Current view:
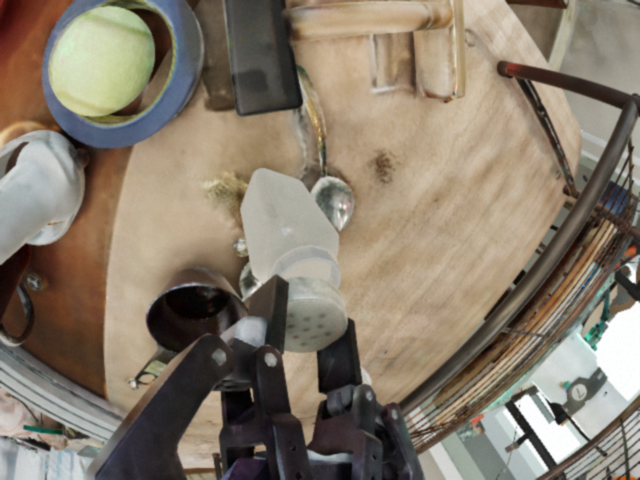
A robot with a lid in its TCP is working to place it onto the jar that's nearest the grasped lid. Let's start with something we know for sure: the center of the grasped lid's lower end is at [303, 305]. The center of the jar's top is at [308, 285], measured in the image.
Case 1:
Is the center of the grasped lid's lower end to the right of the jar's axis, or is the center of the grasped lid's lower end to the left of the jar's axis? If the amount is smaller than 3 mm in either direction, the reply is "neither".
Left

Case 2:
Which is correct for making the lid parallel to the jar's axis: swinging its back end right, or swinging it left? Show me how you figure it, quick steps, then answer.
Leading end at [303, 305]
10 mm back along its center line: [304, 320]
If it were straight, that would be at [308, 319]
The difference has a component of 4.2 px left
At about 2.08 px/mm, that's 4.2 / 2.08 = 2.0 mm
Its back end leans asin(2.0 / 10) = 12° that way, so its leading end points right
Final answer: Right

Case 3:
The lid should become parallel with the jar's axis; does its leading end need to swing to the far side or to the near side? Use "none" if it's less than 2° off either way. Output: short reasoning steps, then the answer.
Leading end at [303, 305]
10 mm back along its center line: [304, 320]
If it were straight, that would be at [308, 319]
The difference has a component of 0.8 px to the near side
At about 1.3 px/mm, that's 0.8 / 1.3 = 0.6 mm
Its back end leans asin(0.6 / 10) = 3° that way, so its leading end points to the far side
Final answer: Near side

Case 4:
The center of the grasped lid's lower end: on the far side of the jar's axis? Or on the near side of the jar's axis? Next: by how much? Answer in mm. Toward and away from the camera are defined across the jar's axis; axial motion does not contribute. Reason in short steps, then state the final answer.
Leading end at [303, 305], jar at [308, 285]
Gap along the axis ≈ 5.4 mm
Pushed straight on, it lands at [300, 298]
Its miss has a component of 8.4 px to the far side
Scale that way ≈ 1.36 px/mm
Offset = 8.4 / 1.36 = 6.2 mm
Final answer: Far side, 6.2 mm
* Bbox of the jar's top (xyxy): [274, 257, 341, 310]
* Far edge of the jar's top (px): [317, 307]
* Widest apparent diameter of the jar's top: 69 px
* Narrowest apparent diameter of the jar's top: 49 px
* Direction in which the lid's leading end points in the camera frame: [-0.10, -0.55, 0.83]
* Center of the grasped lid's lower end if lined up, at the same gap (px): [311, 292]
